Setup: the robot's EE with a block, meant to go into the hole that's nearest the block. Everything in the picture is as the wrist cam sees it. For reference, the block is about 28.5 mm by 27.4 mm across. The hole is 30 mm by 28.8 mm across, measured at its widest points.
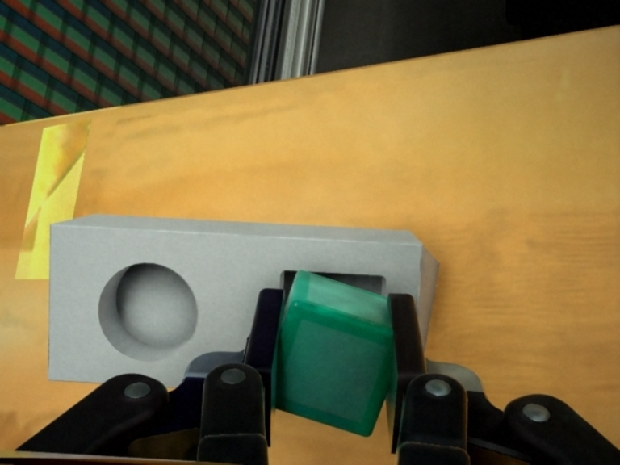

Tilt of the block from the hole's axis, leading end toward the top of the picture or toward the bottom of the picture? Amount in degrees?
Up, 6 degrees
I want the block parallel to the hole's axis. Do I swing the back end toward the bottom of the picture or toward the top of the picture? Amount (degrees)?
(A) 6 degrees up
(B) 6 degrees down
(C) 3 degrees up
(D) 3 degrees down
A
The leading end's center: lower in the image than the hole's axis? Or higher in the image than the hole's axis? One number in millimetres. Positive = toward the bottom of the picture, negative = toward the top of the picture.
0
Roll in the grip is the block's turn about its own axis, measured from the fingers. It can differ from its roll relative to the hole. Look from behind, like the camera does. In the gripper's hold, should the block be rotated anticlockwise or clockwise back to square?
It should be rotated anticlockwise by 15 degrees.
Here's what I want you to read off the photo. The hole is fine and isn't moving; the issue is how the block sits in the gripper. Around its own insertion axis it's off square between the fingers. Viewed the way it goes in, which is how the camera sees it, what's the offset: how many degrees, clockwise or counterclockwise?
15 degrees clockwise
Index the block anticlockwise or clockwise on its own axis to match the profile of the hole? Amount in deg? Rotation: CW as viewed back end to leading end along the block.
Anticlockwise, 15 degrees
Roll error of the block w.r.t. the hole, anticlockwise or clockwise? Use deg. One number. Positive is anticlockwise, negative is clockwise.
-15
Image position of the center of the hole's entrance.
(330, 323)
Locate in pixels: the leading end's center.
(332, 329)
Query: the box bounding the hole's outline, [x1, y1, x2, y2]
[275, 269, 386, 375]
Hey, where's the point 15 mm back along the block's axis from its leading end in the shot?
(332, 349)
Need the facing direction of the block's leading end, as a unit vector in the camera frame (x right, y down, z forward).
[0.03, -0.21, 0.98]
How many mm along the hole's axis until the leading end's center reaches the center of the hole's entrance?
Unclear from nearly end-on: probably 0 to 14 mm. A look from the side would settle it.
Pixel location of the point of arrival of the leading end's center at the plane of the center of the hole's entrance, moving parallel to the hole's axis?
(332, 322)
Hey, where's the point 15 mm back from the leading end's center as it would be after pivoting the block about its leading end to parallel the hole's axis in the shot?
(331, 343)
